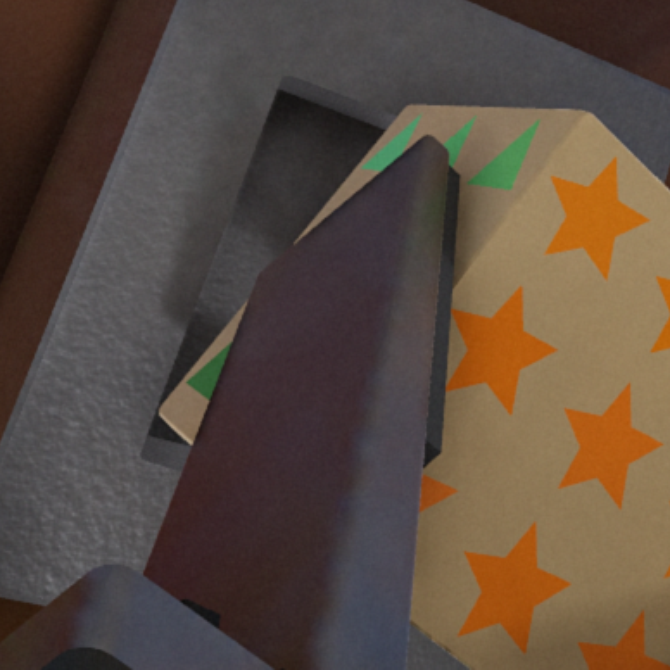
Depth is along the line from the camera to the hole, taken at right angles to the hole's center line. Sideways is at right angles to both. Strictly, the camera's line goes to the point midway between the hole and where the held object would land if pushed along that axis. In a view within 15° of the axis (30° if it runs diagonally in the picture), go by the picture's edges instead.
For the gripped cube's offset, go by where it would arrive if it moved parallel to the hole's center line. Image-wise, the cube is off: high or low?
Low

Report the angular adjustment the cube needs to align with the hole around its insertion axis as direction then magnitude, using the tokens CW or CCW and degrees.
CCW 20.6
